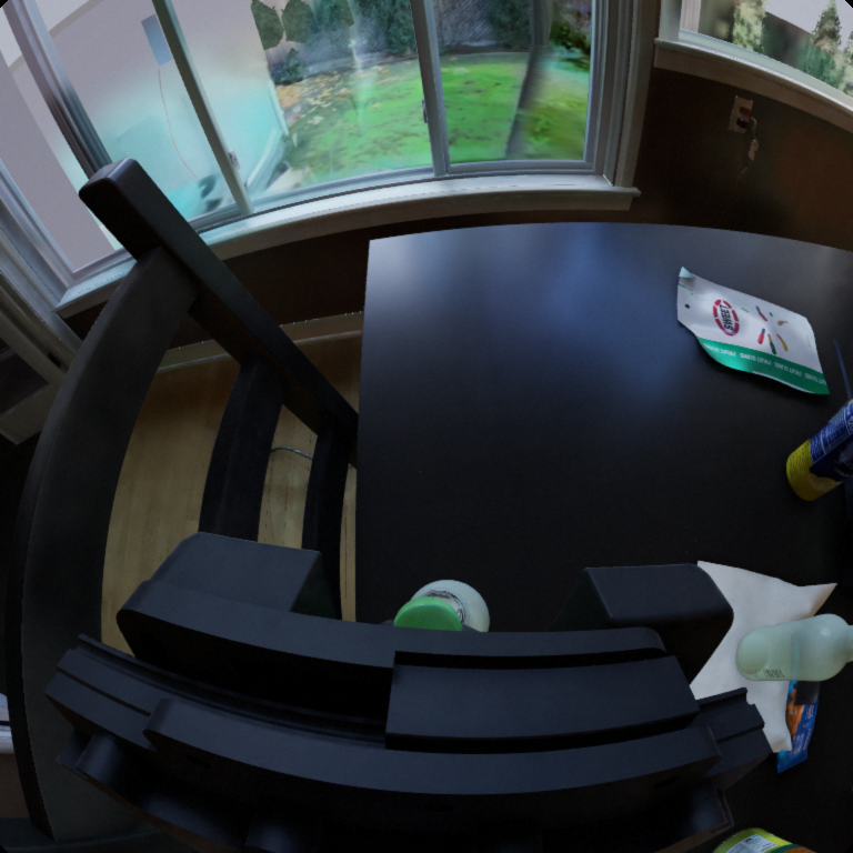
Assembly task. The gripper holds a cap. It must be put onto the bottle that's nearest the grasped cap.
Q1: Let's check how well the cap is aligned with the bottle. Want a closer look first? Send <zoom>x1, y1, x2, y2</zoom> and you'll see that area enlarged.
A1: <zoom>370, 550, 500, 680</zoom>
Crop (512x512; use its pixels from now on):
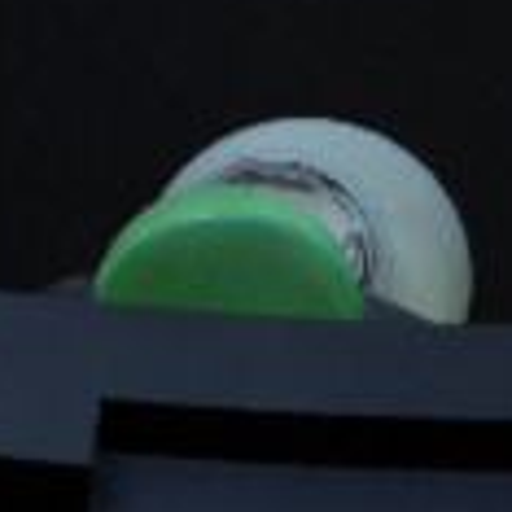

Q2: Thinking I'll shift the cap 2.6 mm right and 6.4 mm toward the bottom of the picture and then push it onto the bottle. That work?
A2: Not yet. That move goes the wrong way. Tilt the cap's tail end 7° left and 13° toward the top of the picture, pivoting on its leading end. Shift the cap 2.6 mm right and 6.4 mm toward the top of the picture. Then guide it straight on.

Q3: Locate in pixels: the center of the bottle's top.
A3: (260, 251)

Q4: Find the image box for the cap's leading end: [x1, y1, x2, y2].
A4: [93, 183, 357, 432]

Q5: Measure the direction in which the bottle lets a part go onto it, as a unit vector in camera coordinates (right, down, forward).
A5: [0.12, 0.49, 0.86]

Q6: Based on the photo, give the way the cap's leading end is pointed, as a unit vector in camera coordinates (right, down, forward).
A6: [-0.01, 0.29, 0.96]

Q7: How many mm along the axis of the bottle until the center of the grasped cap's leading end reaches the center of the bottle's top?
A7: Hard to tell from nearly end-on: probably 1 to 19 mm. A look from the side would settle it.

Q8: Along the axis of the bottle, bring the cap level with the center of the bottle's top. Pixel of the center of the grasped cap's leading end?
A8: (235, 312)
